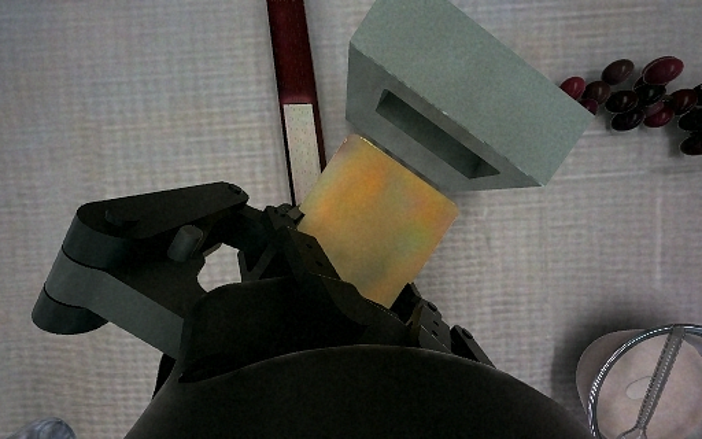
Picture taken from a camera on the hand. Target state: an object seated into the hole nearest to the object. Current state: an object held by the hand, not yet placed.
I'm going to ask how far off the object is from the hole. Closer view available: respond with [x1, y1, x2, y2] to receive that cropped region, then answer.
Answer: [250, 0, 570, 320]
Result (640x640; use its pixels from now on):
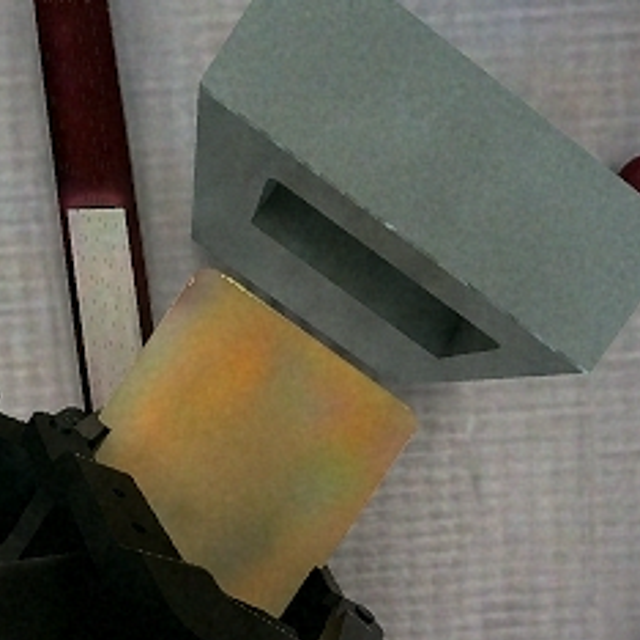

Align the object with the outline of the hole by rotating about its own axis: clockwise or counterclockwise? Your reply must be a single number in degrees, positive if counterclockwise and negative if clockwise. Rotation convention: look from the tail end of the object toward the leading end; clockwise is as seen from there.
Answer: 2

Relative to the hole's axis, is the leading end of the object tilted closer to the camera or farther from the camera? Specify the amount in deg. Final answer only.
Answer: Farther, 1°

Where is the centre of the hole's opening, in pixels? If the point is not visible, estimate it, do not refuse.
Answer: (365, 279)

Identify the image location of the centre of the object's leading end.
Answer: (304, 345)

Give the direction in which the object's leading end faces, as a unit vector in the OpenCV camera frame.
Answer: [0.56, -0.83, -0.03]

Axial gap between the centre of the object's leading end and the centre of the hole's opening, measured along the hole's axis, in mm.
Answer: 27.3 mm

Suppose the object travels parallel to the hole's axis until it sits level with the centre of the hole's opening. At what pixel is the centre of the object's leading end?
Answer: (357, 266)
